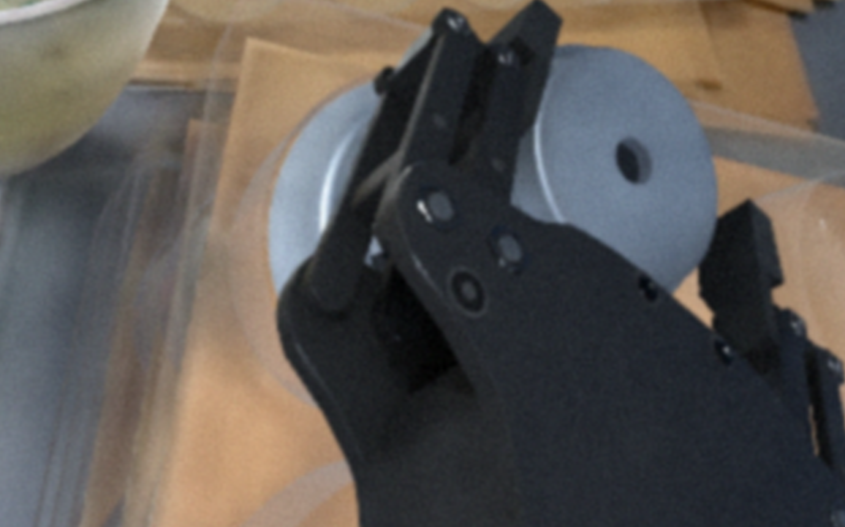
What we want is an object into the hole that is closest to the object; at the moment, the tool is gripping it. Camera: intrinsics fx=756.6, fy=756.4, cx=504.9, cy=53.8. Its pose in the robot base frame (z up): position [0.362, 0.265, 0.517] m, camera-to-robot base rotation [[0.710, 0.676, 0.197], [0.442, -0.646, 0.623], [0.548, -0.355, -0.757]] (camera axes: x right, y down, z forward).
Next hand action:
Shift the object 4.5 mm farther from the camera. Then slide it straight in.
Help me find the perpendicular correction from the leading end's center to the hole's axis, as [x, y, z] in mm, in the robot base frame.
[2.7, 3.5, 0.0]
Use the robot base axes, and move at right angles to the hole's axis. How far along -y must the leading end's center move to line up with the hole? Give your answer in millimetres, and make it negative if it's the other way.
-3.5
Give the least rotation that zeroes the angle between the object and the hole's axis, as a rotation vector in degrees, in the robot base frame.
[1, -1, 0]
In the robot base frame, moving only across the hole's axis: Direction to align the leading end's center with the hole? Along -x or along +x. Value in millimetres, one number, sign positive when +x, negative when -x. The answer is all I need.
2.7
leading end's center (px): x=430, y=235
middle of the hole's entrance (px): x=441, y=232
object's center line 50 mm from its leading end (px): x=537, y=196
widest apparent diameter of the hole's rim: 369 px
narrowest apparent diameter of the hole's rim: 316 px
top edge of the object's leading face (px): x=380, y=81
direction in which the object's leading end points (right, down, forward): [-0.56, 0.36, 0.75]
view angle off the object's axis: 30.9 degrees
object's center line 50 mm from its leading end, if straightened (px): x=534, y=197
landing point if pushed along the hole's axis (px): x=428, y=236
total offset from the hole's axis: 4.5 mm
